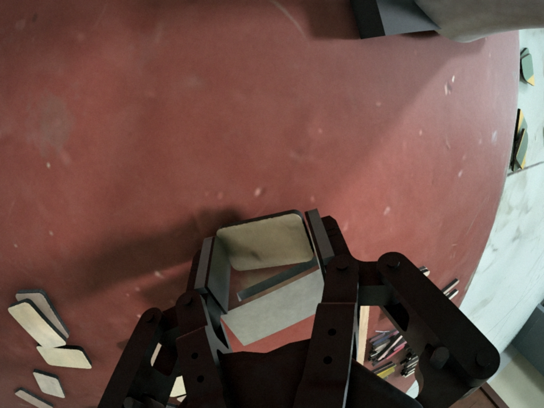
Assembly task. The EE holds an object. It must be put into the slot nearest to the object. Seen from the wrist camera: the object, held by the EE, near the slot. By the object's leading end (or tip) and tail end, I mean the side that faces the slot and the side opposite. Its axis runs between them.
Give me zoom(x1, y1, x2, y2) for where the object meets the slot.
zoom(180, 130, 370, 320)
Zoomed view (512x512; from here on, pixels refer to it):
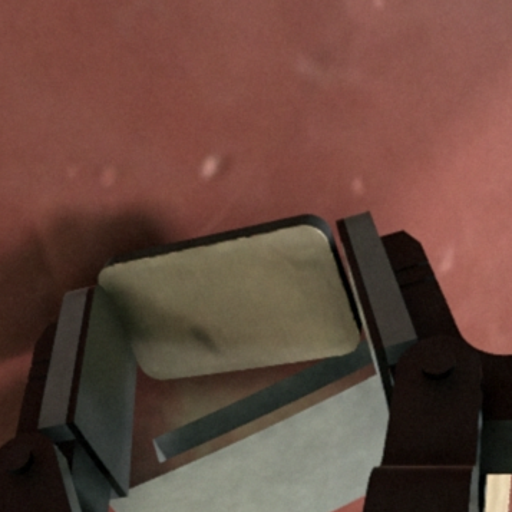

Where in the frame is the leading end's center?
(252, 361)

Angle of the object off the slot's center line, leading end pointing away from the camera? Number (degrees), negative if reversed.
-9

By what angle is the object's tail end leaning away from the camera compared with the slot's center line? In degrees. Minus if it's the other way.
9

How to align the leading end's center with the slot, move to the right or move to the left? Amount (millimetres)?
0 mm

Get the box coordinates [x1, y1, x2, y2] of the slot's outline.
[152, 335, 388, 462]

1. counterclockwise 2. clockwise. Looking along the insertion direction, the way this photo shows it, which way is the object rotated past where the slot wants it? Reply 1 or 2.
2

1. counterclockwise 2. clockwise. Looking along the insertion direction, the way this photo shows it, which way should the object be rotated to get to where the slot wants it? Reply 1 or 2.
1

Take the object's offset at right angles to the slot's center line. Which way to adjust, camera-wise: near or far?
Near.

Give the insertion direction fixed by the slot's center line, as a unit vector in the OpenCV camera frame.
[0.30, 0.82, 0.49]

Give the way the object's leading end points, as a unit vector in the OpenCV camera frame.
[0.34, 0.88, 0.35]

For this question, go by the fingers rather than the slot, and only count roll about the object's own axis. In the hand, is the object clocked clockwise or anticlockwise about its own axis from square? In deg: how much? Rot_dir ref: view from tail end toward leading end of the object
15° clockwise

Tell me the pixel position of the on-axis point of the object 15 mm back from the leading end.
(226, 301)

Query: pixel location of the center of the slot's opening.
(269, 399)
